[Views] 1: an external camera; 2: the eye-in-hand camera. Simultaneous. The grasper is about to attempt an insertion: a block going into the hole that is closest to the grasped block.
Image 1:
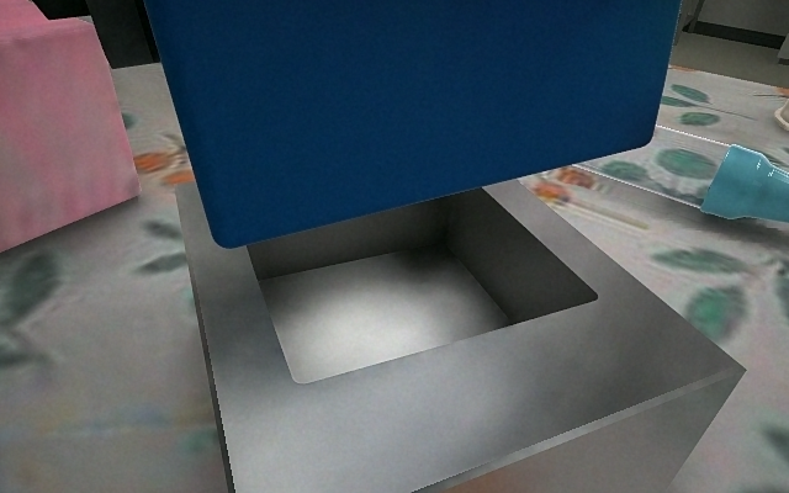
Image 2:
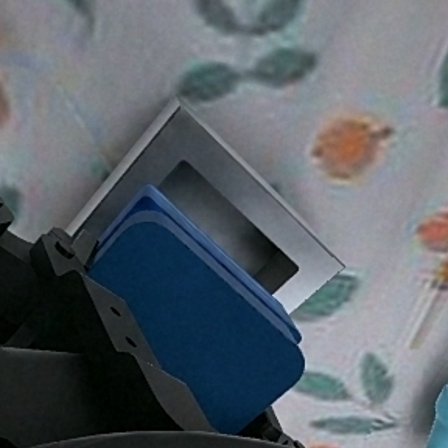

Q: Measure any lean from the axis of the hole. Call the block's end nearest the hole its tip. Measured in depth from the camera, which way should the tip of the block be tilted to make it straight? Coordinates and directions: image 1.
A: Away from the camera
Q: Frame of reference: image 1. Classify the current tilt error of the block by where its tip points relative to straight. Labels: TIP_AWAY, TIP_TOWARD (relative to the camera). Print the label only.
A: TIP_TOWARD
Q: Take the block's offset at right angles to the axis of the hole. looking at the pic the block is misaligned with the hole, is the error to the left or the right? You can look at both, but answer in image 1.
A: to the left
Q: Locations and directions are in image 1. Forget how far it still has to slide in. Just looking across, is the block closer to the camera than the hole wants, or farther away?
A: closer
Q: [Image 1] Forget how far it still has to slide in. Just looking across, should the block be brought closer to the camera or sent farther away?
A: farther away
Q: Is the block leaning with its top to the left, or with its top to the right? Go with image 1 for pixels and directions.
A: Top to the left
